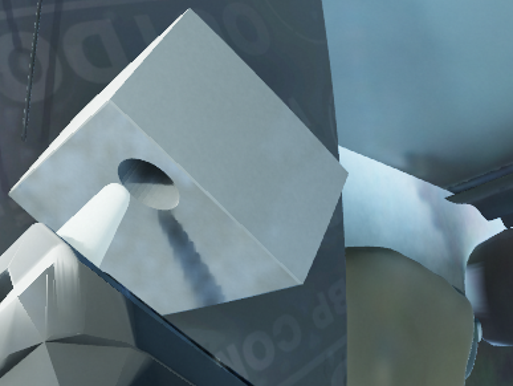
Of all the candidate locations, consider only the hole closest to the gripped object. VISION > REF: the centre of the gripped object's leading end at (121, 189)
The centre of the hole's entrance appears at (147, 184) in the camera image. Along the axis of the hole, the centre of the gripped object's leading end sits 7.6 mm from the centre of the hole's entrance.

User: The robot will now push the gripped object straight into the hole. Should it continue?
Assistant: Not yet. Move the gripped object 4.3 mm right and 4.0 mm farther from the camera. Then guide it straight in.
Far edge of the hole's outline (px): (136, 199)
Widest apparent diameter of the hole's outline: 71 px
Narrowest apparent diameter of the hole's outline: 38 px
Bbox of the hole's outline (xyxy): [117, 158, 179, 209]
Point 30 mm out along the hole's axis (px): (76, 284)
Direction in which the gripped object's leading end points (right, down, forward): [0.50, -0.66, 0.56]
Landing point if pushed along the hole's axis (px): (138, 166)
